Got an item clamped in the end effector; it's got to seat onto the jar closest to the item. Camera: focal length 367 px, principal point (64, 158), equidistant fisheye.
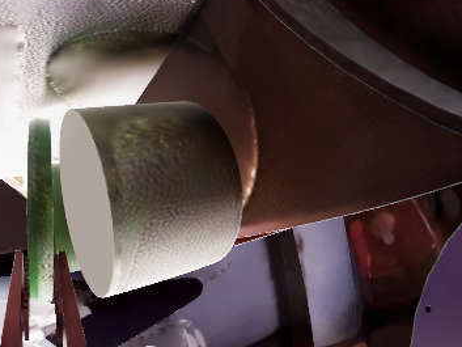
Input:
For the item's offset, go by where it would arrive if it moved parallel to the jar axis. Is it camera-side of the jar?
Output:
No.
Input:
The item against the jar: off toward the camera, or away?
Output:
away
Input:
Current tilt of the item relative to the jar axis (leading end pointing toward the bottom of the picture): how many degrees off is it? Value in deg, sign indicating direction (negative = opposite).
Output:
9
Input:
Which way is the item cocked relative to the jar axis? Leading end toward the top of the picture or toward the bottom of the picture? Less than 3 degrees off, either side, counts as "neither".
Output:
Down
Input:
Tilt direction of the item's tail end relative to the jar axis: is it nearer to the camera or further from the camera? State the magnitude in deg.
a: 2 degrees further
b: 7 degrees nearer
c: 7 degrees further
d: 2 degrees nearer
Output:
c
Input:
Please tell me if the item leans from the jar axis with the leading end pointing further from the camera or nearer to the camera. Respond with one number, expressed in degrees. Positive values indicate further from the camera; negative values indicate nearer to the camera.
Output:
-7
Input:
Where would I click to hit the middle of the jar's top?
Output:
(80, 204)
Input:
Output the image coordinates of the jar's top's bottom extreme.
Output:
(96, 296)
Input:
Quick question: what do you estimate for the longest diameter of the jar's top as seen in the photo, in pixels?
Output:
192
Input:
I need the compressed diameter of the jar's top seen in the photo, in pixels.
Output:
46
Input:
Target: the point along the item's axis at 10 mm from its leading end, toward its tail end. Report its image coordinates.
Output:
(34, 210)
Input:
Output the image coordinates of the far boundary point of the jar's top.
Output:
(63, 207)
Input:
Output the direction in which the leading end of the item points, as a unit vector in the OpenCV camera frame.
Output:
[1.00, -0.01, 0.07]
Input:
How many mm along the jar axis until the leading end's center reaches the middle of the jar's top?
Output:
14.4 mm
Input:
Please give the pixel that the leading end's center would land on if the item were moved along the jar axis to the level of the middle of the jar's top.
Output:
(71, 206)
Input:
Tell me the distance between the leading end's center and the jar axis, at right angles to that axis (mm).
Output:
29.6
